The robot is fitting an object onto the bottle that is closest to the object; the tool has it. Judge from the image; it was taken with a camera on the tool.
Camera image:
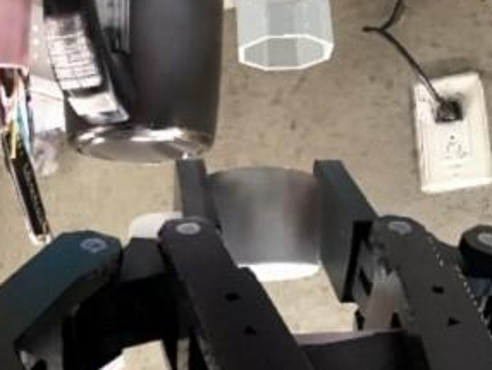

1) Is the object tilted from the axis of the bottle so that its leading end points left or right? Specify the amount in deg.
left, 1°

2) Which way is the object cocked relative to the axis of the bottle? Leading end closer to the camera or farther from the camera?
farther

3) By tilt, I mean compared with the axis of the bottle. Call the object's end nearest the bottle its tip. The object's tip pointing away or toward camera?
away

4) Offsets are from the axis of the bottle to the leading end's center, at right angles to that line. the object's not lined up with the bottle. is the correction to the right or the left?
to the right

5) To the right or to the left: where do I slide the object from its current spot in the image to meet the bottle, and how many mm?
To the right, 9.5 mm

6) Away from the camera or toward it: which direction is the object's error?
Away from the camera.

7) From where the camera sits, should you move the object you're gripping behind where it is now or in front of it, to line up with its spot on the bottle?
In front
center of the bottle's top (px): [285, 53]
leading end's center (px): [255, 183]
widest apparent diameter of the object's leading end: 123 px
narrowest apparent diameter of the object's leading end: 33 px
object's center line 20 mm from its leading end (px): [258, 259]
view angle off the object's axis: 75°
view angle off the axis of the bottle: 68°
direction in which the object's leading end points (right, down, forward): [0.00, -0.95, 0.31]
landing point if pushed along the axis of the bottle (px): [250, 58]
